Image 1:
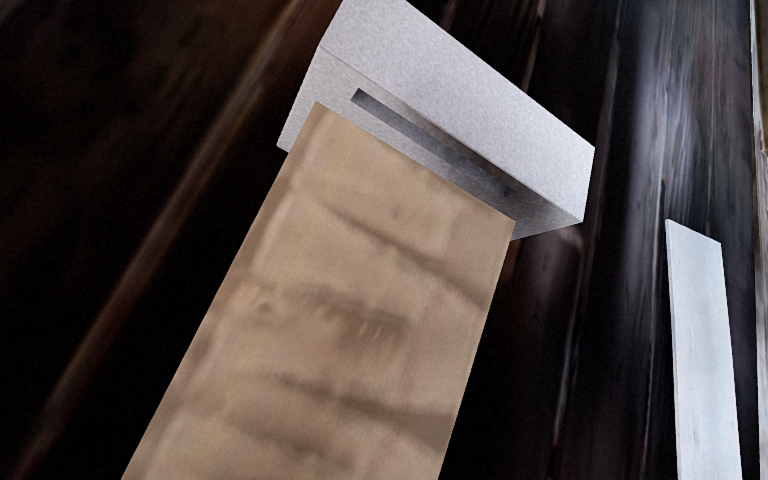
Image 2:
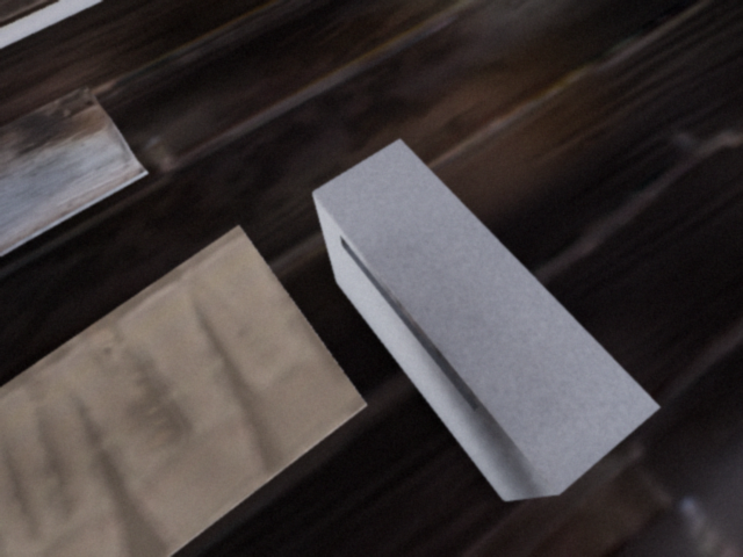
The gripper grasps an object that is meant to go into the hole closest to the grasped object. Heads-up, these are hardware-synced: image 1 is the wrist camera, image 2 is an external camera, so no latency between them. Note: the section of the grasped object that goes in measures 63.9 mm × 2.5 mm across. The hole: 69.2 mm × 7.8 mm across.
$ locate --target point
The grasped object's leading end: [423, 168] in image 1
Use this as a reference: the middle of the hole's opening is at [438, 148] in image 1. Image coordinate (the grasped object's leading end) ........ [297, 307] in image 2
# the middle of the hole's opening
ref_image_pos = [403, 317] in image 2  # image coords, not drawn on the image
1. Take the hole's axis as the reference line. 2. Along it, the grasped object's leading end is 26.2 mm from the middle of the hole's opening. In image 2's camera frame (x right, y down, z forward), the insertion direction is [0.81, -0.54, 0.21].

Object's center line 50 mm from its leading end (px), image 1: [351, 351]
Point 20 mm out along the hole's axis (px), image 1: [422, 196]
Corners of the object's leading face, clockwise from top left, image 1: [315, 100], [515, 221], [510, 222], [313, 105]
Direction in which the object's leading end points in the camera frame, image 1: [0.36, -0.89, 0.26]
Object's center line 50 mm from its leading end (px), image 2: [137, 423]
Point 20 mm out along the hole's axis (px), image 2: [350, 354]
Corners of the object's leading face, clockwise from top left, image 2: [238, 224], [241, 228], [367, 405], [366, 403]
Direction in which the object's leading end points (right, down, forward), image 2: [0.80, -0.58, 0.13]
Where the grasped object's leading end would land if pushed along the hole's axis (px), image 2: [377, 255]
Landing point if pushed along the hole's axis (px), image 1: [449, 95]

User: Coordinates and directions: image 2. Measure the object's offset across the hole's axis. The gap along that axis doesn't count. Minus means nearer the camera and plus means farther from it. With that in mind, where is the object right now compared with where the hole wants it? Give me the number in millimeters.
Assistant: -17 mm

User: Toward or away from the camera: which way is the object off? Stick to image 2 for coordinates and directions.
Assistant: Toward the camera

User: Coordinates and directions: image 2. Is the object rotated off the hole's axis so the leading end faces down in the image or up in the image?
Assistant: Up

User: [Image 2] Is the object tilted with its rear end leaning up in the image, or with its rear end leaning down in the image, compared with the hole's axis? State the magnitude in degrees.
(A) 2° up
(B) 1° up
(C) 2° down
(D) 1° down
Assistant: C

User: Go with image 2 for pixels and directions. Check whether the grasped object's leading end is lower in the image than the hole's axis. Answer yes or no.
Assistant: No

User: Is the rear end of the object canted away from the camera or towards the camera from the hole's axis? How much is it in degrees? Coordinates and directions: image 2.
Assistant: Away, 5°

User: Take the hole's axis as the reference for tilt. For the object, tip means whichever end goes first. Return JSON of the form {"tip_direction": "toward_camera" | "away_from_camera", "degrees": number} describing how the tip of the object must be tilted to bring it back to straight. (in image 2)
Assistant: {"tip_direction": "away_from_camera", "degrees": 5}

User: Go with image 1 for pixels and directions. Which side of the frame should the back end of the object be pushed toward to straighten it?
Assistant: Right

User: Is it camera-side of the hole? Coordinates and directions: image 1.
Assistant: Yes.

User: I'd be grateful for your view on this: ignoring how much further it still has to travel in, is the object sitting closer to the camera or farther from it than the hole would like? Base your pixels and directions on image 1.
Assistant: closer
